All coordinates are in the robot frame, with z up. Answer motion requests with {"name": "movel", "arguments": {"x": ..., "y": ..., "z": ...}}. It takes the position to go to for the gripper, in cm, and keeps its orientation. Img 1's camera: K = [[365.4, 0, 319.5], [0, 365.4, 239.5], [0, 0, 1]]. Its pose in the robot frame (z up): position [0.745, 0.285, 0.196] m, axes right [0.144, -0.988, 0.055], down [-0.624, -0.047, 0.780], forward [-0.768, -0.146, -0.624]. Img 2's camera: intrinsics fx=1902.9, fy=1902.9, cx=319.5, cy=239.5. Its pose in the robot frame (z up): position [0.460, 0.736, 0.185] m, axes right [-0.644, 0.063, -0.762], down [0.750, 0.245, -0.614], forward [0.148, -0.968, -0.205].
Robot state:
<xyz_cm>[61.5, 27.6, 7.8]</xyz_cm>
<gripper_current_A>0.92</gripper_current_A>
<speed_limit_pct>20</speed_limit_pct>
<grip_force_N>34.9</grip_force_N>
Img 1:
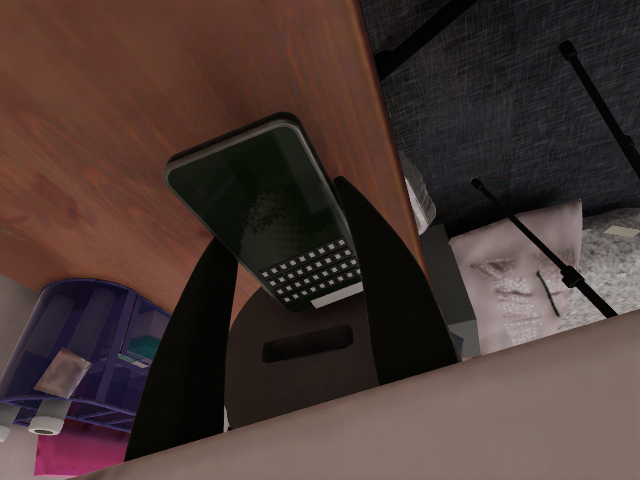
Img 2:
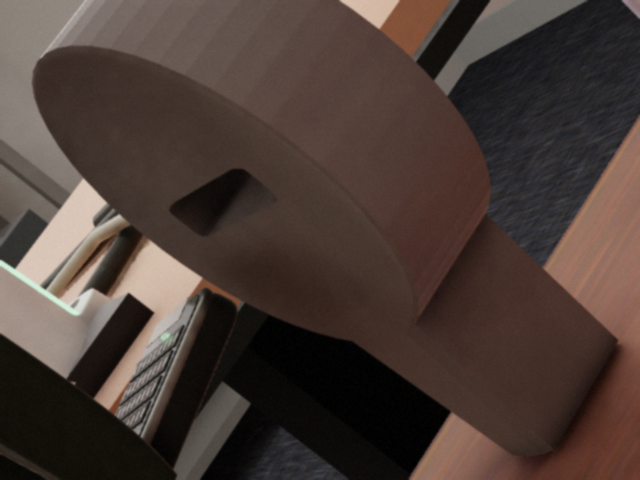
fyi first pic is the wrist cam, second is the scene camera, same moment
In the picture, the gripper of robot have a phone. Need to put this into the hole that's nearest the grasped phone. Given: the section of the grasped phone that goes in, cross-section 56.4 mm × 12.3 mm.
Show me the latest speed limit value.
20%
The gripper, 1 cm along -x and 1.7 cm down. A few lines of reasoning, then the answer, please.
Now at [61.5, 27.6, 7.8]
Move by [-1.0, 0.0, -1.7]
x: 61.5 - 1.0 = 60.5
y: 27.6 + 0.0 = 27.6
z: 7.8 - 1.7 = 6.1
=> {"name": "movel", "arguments": {"x": 60.5, "y": 27.6, "z": 6.1}}
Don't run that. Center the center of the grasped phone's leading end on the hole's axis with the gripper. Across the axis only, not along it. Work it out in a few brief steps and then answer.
Now at [61.5, 27.6, 7.8]
Move by [-1.3, 2.3, 1.6]
x: 61.5 - 1.3 = 60.2
y: 27.6 + 2.3 = 29.9
z: 7.8 + 1.6 = 9.4
=> {"name": "movel", "arguments": {"x": 60.2, "y": 29.9, "z": 9.4}}
